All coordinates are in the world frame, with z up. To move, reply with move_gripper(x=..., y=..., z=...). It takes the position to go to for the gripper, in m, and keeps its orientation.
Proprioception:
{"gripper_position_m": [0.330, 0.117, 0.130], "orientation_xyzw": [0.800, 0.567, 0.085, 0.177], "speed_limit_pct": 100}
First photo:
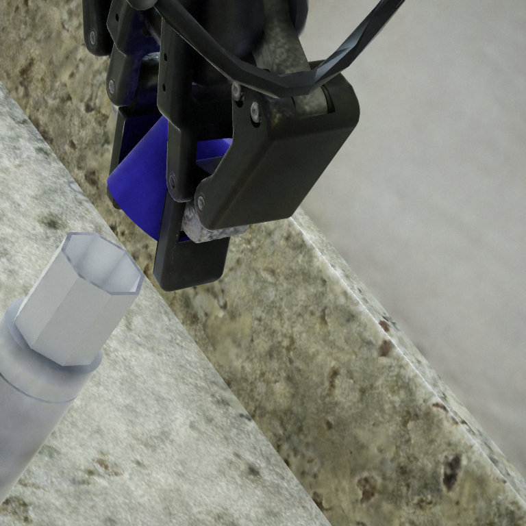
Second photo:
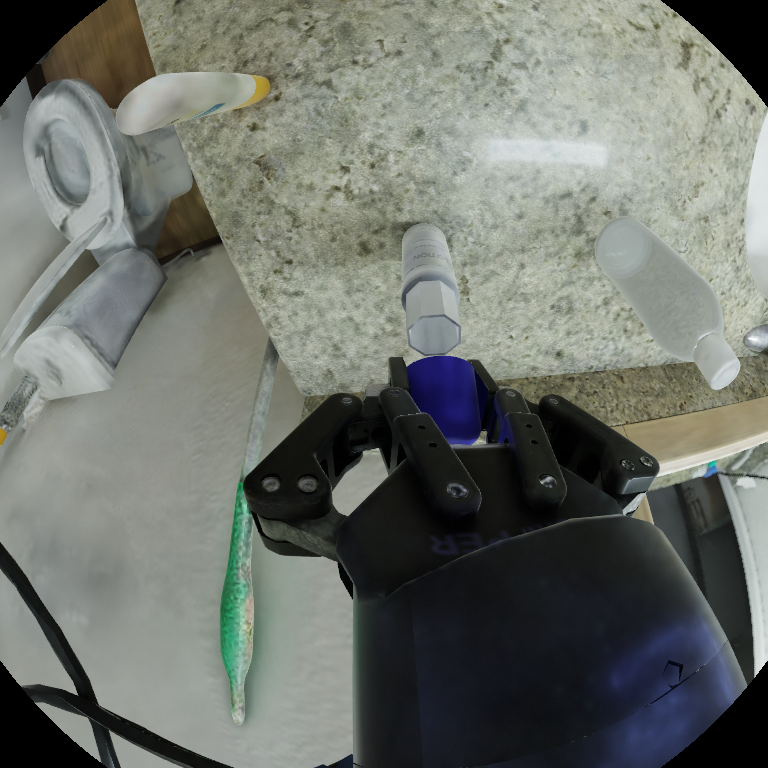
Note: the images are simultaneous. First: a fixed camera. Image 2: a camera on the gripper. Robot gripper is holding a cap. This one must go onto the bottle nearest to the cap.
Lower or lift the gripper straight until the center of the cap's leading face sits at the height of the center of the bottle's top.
move_gripper(x=0.330, y=0.117, z=0.109)
